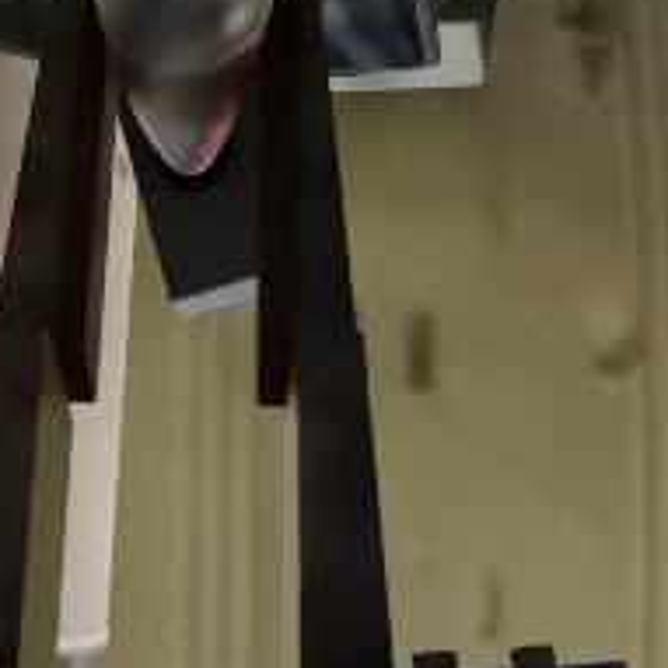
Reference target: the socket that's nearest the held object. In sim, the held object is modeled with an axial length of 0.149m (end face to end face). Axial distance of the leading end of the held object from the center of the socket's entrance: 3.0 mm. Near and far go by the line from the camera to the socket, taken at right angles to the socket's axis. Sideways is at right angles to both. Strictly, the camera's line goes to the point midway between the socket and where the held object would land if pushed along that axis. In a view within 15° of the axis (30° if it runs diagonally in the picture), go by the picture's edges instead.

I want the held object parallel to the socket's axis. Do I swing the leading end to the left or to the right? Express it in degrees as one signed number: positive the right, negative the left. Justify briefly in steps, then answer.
Leading end at (189, 149)
50 mm back along its center line: (184, 32)
If it were straight, that would be at (130, 44)
The difference has a component of 52.7 px to the right
At about 8.85 px/mm, that's 52.7 / 8.85 = 6.0 mm
Its back end leans asin(6.0 / 50) = 7° that way, so its leading end points to the left
Answer: 7

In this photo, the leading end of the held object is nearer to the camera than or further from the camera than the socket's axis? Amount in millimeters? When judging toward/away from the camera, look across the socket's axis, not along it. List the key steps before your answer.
Leading end at (189, 149), socket at (192, 150)
Gap along the axis ≈ 3.0 mm
Pushed straight in, it lands at (192, 153)
Its miss has a component of 2.8 px nearer to the camera
Scale that way ≈ 6.3 px/mm
Offset = 2.8 / 6.3 = 0.4 mm
Answer: Nearer, 0.4 mm

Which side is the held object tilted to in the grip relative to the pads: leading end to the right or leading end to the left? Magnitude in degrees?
Left, 1°

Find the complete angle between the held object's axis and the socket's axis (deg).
7°
